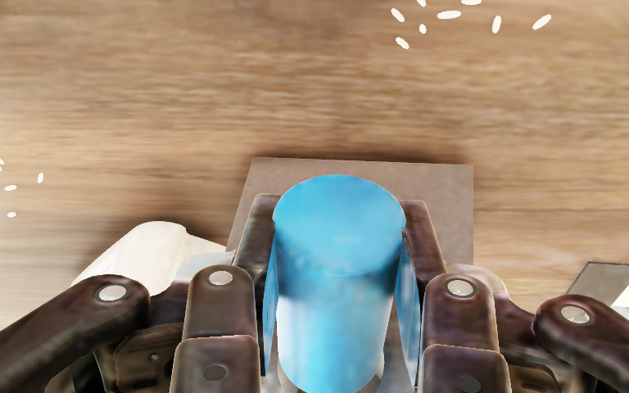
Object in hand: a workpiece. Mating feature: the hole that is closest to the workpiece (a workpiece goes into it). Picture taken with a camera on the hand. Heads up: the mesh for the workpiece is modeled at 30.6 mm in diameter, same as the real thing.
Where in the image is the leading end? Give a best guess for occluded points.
(329, 350)

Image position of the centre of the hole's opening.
(330, 361)

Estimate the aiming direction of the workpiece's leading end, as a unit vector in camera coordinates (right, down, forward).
[-0.02, 0.69, 0.73]

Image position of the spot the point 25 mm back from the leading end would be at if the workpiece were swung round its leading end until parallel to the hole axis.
(320, 310)

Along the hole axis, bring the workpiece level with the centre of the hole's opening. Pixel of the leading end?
(331, 355)

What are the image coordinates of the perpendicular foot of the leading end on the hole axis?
(329, 356)

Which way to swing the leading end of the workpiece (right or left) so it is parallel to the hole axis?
right

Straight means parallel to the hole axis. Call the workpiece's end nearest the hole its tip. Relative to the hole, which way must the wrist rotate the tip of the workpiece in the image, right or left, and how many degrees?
Right, 9.1 degrees

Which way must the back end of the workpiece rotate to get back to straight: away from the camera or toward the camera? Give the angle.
Toward the camera, 2.6°

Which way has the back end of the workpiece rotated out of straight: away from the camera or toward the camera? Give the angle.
Away from the camera, 2.6°

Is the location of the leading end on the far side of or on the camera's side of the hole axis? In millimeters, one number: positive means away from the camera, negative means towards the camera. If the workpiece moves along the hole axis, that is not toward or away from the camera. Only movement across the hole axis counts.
+2
